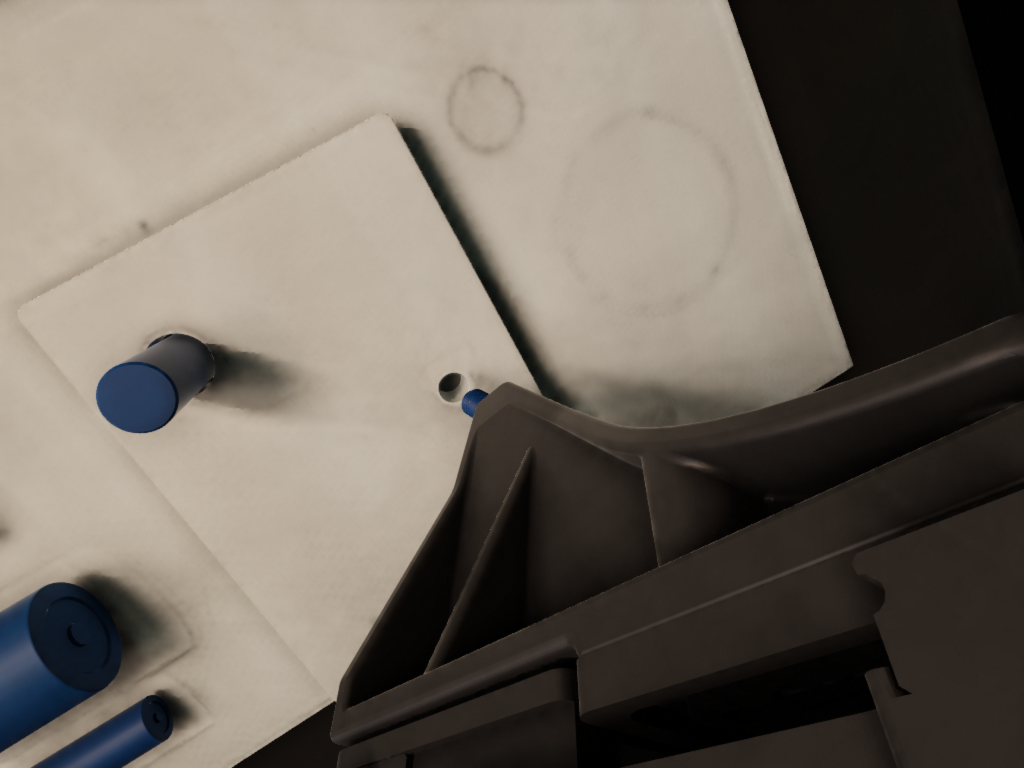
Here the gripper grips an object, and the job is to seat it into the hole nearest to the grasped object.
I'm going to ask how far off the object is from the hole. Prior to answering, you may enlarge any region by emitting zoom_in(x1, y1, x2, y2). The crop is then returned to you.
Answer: zoom_in(420, 340, 520, 440)
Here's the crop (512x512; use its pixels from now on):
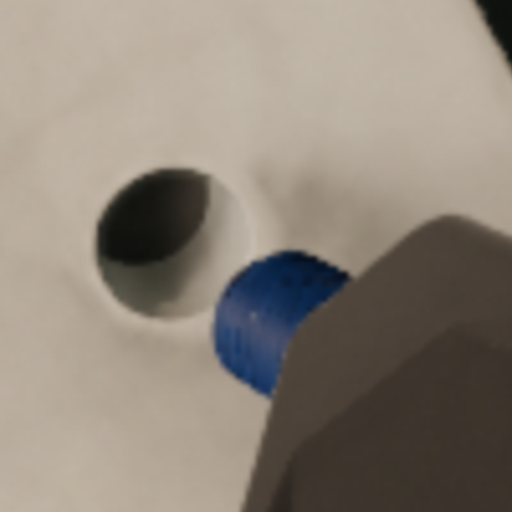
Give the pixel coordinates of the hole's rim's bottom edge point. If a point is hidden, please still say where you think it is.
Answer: (175, 320)
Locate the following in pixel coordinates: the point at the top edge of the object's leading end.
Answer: (277, 246)
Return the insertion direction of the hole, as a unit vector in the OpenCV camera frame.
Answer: [-0.25, -0.22, 0.94]
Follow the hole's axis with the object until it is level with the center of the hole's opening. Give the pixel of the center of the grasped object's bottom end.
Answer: (234, 261)
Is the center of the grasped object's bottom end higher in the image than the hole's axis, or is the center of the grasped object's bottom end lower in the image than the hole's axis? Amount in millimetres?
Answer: Lower, 1 mm
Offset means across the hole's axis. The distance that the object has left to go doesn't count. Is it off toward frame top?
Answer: No
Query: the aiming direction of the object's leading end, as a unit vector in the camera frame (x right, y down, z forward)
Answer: [-0.45, -0.20, 0.87]
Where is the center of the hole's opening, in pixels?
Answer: (174, 245)
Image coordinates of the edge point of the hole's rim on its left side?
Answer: (96, 249)
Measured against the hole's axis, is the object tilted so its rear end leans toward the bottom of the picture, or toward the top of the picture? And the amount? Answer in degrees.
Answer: Can't tell exactly from this view: somewhere between 27° up and 4° down. A closer look or another angle would help.
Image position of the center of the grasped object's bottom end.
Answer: (278, 318)
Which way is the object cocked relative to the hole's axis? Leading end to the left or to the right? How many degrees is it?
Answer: Hard to tell from this view: somewhere between 31° left and 1° left. A closer look or another angle would help.
